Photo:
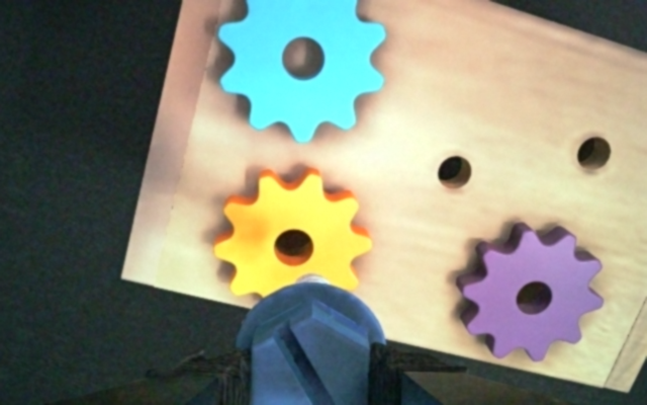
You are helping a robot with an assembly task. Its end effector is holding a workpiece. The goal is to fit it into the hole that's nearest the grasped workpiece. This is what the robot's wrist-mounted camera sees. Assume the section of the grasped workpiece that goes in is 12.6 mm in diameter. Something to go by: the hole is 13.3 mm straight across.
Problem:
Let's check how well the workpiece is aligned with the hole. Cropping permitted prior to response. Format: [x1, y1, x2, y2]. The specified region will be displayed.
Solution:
[160, 160, 390, 390]
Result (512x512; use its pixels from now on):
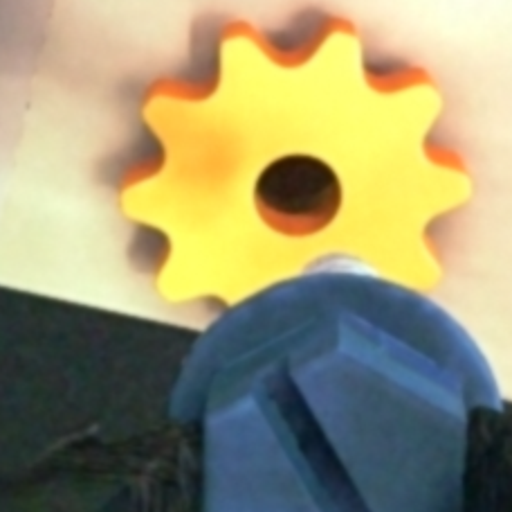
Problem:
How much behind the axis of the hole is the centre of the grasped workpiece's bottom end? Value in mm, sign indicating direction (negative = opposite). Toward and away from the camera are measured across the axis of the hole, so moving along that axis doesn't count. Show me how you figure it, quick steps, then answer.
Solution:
Leading end at [333, 291], hole at [297, 196]
Gap along the axis ≈ 28.9 mm
Pushed straight in, it lands at [321, 208]
Its miss has a component of 15.2 px away from the viewer
Scale that way ≈ 6.07 px/mm
Offset = 15.2 / 6.07 = 2.5 mm
Answer: +2.5
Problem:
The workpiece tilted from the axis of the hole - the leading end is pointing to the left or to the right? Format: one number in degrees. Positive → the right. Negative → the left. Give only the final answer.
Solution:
+3
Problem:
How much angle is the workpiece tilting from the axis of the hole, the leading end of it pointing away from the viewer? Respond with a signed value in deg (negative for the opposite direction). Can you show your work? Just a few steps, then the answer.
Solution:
If it were straight, the workpiece would be seen about 26° from end-on
It's seen about 18° from end-on
Its tail end leans 26 - 18 = 8° toward the viewer, so its leading end points away from the viewer
Answer: +8
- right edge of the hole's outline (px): [341, 190]
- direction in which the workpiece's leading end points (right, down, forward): [-0.01, -0.17, 0.99]
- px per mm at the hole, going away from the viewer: 6.1
